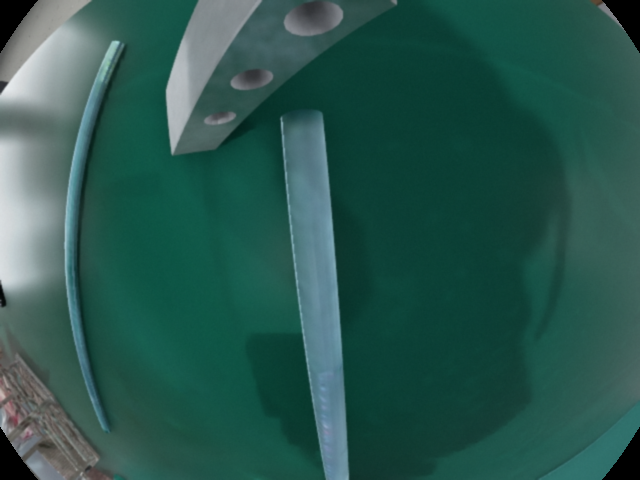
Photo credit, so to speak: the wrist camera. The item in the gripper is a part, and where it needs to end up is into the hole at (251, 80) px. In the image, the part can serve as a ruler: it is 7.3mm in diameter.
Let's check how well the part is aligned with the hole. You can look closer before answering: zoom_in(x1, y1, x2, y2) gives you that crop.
zoom_in(170, 0, 450, 280)
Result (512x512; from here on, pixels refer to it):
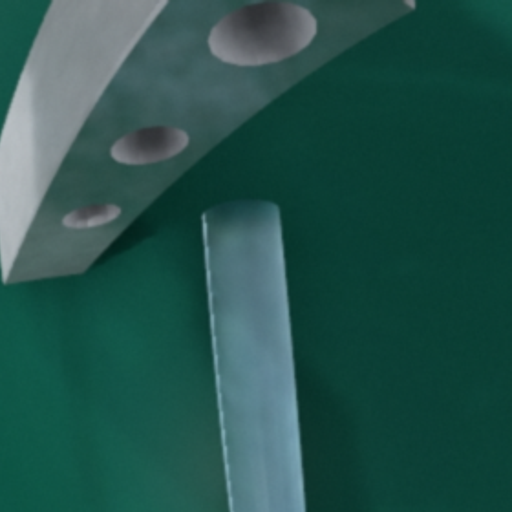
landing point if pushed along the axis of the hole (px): [223, 130]
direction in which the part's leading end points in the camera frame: [-0.09, -0.98, -0.15]
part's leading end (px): [240, 212]
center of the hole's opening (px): [149, 146]
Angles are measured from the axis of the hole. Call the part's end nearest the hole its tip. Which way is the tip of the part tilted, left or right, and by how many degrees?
Right, 6.3 degrees
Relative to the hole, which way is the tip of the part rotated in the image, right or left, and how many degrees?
Right, 6.3 degrees
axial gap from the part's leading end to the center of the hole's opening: 9.5 mm
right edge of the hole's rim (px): [189, 138]
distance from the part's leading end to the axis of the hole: 7.6 mm
